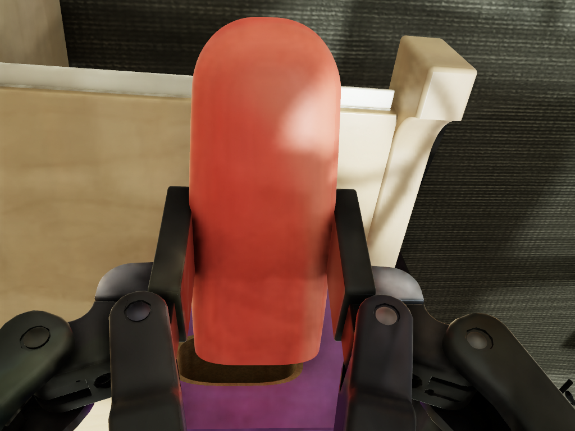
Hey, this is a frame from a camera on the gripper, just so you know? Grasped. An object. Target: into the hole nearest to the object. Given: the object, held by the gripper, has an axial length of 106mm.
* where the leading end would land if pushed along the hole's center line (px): [255, 370]
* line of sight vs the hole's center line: 38 deg
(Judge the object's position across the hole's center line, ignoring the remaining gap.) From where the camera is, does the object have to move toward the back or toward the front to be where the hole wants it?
back
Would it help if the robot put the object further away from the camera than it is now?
Yes
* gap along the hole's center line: 1.58 cm
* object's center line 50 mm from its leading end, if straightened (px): [265, 225]
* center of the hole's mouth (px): [237, 358]
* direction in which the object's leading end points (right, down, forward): [-0.06, 0.80, 0.60]
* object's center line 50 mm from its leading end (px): [261, 226]
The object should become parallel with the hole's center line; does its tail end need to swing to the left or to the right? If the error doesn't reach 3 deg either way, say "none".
none
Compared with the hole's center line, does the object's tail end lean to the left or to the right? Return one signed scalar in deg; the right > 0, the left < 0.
-1
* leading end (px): [257, 341]
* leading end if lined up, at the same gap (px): [238, 329]
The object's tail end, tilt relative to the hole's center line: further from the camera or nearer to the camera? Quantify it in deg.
nearer, 1 deg
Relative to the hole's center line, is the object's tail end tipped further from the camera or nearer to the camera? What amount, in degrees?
nearer, 1 deg
